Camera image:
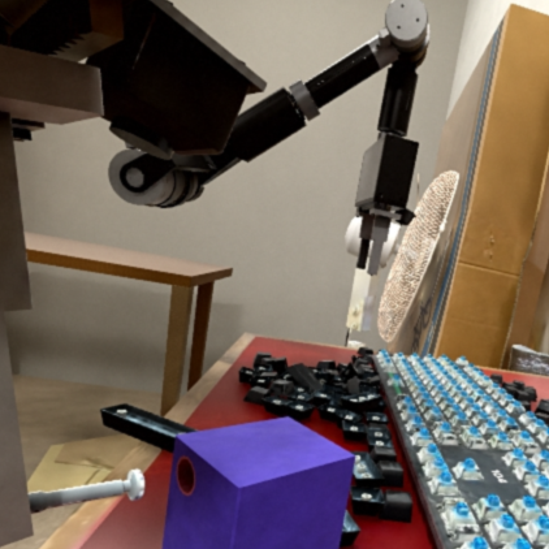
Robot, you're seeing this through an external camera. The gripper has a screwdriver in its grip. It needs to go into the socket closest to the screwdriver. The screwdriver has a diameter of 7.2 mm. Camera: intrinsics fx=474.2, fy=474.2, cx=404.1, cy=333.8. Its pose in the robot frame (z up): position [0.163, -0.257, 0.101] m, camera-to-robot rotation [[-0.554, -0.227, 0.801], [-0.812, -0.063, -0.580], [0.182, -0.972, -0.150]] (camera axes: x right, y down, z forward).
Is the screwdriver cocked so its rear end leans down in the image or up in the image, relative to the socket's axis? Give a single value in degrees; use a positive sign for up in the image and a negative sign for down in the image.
+3
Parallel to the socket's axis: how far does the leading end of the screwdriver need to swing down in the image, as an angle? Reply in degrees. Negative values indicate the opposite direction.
-3
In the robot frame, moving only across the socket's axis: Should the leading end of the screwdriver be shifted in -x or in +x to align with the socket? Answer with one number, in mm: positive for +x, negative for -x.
+2.6
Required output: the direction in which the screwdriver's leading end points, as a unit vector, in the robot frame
[0.22, -0.97, -0.04]
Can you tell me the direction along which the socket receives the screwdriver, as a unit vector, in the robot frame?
[0.27, -0.96, 0.00]
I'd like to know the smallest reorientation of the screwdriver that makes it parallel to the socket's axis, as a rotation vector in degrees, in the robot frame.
[-2, -1, 3]
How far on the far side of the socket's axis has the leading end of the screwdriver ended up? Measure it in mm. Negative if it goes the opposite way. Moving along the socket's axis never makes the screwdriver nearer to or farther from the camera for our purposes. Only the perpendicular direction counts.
-3.4
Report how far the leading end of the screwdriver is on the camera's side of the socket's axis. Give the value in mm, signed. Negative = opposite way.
+3.4
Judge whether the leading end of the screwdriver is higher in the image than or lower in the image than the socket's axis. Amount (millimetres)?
0.5 mm higher
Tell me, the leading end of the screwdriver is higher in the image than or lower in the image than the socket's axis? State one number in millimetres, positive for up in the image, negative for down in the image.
+0.5
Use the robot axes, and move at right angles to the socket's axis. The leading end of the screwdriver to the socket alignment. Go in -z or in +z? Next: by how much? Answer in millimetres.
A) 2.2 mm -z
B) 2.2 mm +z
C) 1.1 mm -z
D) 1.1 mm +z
A
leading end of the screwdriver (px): (140, 483)
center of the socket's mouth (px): (185, 475)
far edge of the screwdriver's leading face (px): (135, 485)
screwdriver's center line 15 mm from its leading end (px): (67, 496)
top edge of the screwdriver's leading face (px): (139, 468)
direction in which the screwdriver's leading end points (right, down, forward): [0.66, 0.05, 0.75]
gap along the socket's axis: 12.6 mm
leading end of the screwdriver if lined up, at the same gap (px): (135, 487)
